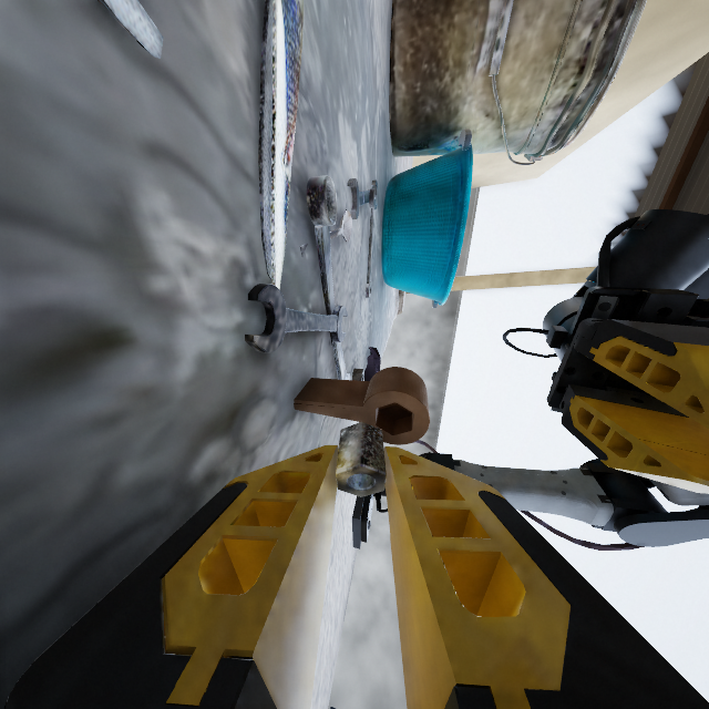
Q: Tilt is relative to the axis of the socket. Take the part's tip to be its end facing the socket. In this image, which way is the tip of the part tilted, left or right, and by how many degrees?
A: Left, 11.2 degrees
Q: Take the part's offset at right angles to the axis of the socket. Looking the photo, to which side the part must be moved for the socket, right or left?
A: Right
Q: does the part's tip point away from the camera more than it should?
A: no
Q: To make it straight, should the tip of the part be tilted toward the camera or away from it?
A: The tip should be tilted 4.9° away from the camera.
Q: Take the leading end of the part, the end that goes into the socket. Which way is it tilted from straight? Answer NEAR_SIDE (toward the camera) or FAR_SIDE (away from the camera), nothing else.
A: NEAR_SIDE
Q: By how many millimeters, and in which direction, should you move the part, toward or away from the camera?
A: 2.5 mm away from the camera
